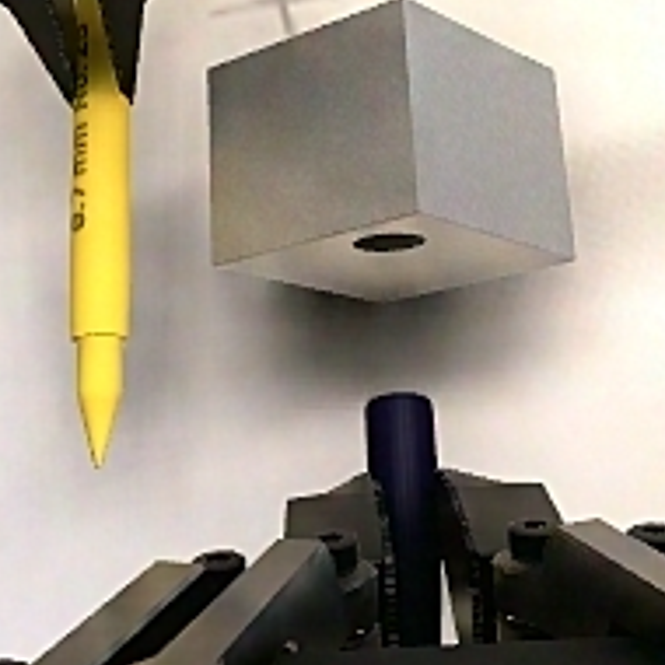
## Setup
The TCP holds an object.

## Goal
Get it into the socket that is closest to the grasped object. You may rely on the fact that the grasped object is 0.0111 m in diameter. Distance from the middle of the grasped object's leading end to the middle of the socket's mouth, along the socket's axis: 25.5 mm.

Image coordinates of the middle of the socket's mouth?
(389, 242)
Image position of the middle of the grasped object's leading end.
(398, 402)
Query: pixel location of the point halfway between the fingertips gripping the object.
(402, 486)
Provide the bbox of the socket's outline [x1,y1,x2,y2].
[352, 232, 425, 251]
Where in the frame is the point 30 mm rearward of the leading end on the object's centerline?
(410, 598)
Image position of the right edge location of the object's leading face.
(432, 400)
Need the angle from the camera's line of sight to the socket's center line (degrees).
76°
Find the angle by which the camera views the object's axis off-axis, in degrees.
73°
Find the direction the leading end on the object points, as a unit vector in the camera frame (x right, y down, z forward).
[-0.04, -0.87, 0.49]
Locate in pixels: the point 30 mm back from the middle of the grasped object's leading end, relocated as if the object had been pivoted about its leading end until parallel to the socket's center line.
(411, 600)
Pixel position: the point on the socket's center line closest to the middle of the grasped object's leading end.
(399, 399)
